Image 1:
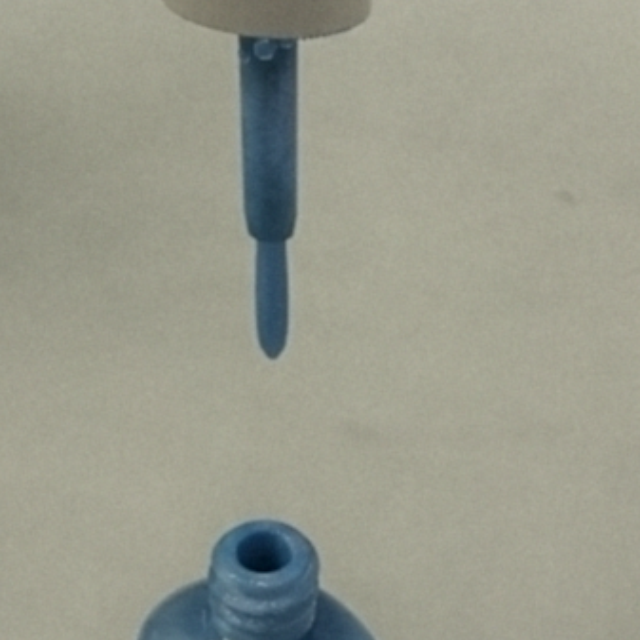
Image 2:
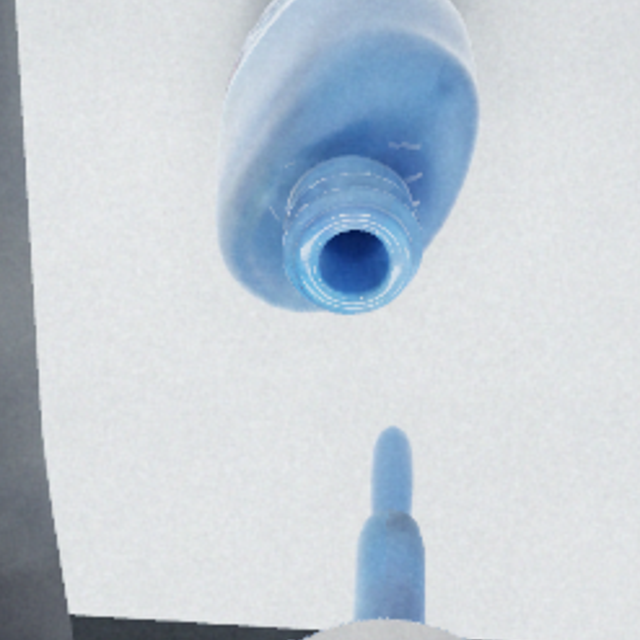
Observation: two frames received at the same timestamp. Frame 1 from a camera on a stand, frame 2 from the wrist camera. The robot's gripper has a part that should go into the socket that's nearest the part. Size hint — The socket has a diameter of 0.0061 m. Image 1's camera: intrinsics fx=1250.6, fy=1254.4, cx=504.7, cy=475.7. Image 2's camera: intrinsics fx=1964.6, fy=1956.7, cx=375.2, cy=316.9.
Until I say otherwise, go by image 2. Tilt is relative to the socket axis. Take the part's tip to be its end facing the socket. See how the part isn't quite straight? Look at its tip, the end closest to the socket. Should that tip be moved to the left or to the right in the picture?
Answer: Left

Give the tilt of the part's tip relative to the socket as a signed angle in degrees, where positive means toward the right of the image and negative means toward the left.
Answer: +4°
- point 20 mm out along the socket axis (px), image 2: (362, 372)
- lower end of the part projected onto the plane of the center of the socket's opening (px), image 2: (375, 262)
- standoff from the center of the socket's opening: 29.7 mm
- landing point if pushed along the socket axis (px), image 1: (269, 563)
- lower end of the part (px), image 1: (272, 355)
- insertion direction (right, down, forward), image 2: [-0.04, -0.46, 0.89]
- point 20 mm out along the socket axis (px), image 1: (266, 418)

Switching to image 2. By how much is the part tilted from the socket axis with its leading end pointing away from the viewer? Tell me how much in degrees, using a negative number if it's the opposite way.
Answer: 0

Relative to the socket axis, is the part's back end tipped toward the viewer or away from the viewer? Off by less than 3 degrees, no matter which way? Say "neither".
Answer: neither
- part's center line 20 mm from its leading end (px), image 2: (389, 589)
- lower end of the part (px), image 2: (392, 433)
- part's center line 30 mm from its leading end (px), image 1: (268, 51)
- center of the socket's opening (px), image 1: (264, 551)
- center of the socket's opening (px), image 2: (354, 263)
